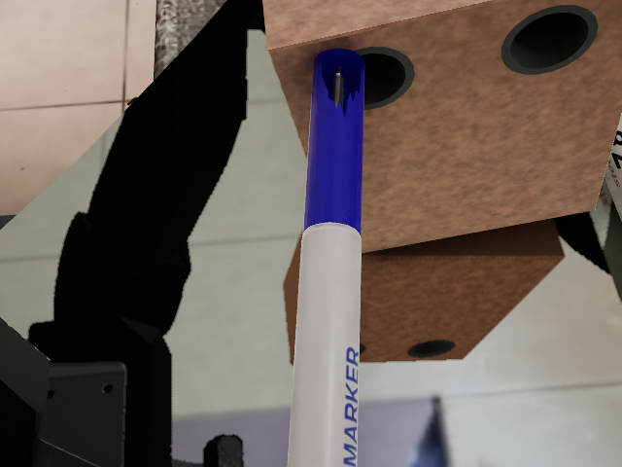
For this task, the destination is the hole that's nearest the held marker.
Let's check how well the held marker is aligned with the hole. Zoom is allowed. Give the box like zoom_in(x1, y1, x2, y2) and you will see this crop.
zoom_in(210, 0, 470, 260)
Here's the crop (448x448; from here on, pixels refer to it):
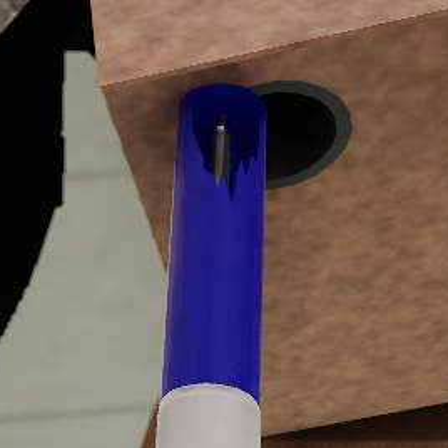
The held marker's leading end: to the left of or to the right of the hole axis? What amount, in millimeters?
5.3 mm left
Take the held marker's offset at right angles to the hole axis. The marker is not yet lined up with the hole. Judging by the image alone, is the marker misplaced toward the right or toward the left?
Toward the left
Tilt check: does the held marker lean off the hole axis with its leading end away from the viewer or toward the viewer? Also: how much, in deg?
0.5° toward
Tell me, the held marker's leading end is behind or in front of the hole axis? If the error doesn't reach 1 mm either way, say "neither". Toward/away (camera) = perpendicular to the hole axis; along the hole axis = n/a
In front
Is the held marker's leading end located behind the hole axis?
No
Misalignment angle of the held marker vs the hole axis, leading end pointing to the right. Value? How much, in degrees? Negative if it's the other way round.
9.1
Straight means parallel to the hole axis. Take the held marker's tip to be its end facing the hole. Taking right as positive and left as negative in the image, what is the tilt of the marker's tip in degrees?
9.1°
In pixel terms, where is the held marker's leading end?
[222, 111]
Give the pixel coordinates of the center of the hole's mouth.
[272, 138]
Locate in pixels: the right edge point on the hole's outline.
[336, 125]
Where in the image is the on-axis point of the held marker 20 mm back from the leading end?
[216, 255]
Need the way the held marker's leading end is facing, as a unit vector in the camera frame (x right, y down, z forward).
[0.05, -0.88, 0.47]
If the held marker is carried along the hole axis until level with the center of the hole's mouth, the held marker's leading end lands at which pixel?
[221, 105]
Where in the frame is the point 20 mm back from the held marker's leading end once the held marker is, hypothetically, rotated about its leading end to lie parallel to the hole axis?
[245, 251]
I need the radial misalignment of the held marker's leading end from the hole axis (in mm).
9.0
